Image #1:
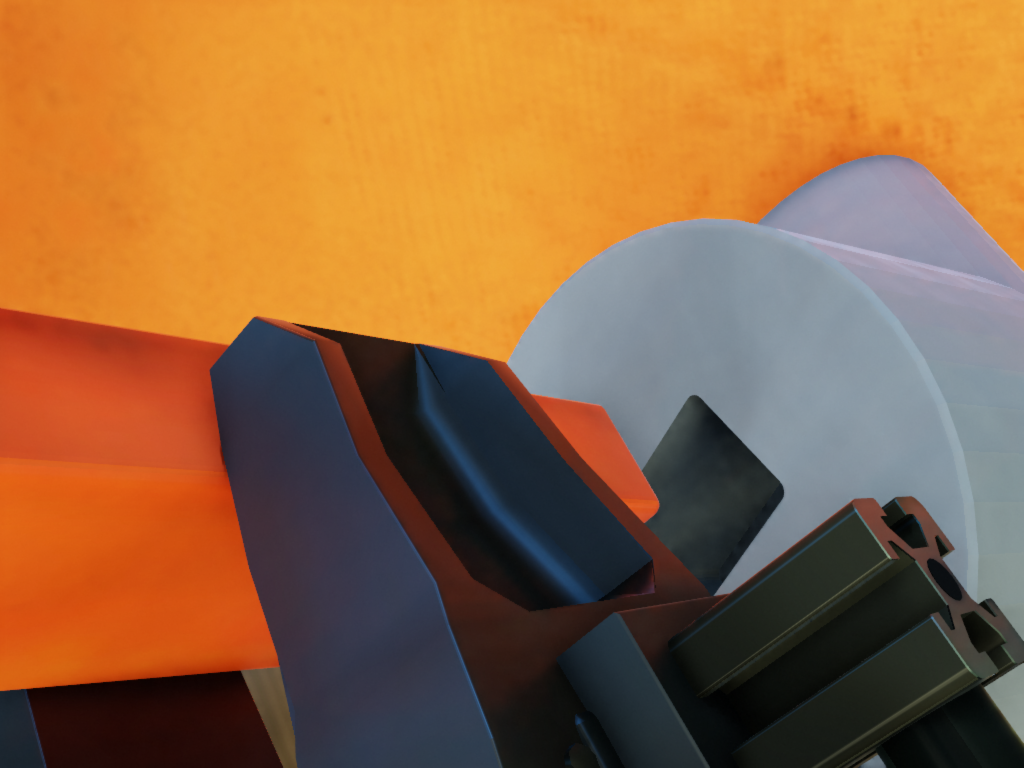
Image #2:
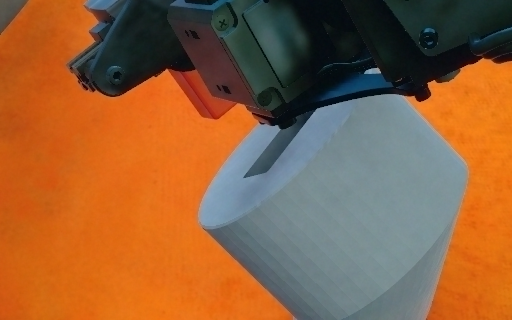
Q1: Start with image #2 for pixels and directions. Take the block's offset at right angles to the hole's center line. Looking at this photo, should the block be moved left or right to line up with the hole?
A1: It should be moved left.

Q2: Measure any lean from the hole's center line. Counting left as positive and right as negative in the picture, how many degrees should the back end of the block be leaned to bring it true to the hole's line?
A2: 9.2°

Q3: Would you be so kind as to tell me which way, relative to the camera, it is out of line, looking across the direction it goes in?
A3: Away from the camera

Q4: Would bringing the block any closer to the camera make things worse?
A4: No

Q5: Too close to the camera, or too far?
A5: Too far.
